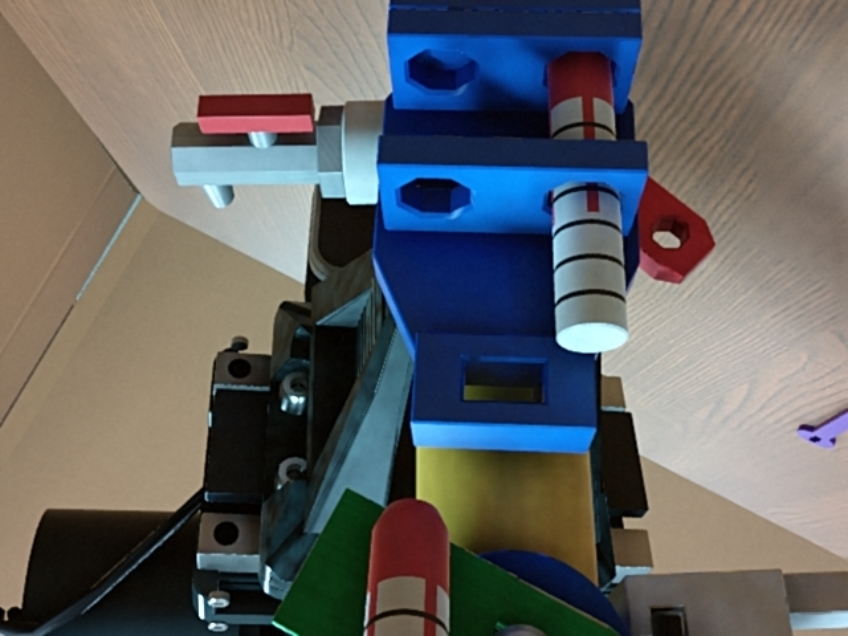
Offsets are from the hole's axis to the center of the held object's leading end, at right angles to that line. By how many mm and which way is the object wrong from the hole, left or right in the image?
2 mm left
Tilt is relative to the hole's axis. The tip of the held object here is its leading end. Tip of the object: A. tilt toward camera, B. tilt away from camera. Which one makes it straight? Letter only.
A
